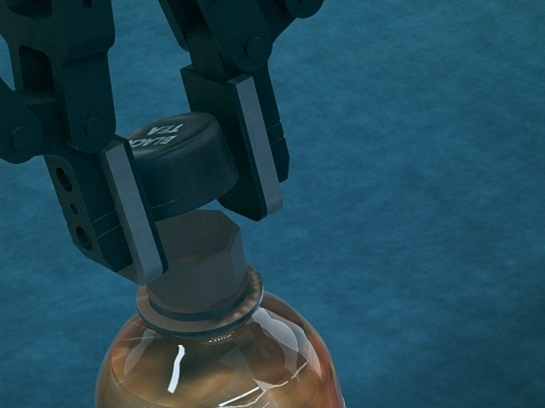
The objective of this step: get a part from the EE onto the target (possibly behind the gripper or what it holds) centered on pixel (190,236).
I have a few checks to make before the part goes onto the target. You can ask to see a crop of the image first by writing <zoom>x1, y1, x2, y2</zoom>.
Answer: <zoom>60, 100, 260, 300</zoom>
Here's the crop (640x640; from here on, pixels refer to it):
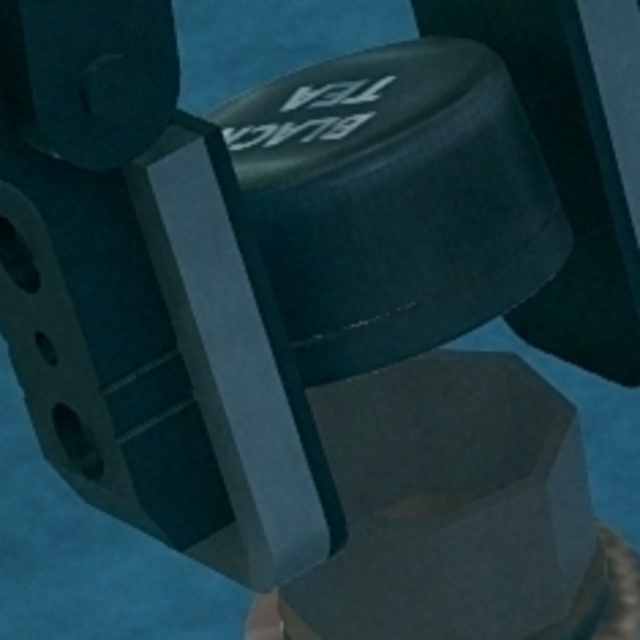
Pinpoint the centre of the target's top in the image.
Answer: (417, 437)
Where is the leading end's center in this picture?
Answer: (387, 306)
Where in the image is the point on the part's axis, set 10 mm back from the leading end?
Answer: (342, 187)
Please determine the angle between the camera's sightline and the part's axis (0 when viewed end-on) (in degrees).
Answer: 73
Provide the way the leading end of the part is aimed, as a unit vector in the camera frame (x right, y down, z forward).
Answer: [0.33, 0.89, 0.31]
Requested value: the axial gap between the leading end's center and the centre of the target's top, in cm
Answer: 1.3
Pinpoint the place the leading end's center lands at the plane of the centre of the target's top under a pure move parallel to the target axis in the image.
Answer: (410, 439)
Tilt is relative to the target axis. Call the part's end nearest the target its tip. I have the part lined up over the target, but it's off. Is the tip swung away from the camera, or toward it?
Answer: Toward the camera.
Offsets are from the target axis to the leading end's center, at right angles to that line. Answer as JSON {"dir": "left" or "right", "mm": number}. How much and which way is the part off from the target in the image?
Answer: {"dir": "left", "mm": 1}
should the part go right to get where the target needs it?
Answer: yes
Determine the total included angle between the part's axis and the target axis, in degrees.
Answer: 20
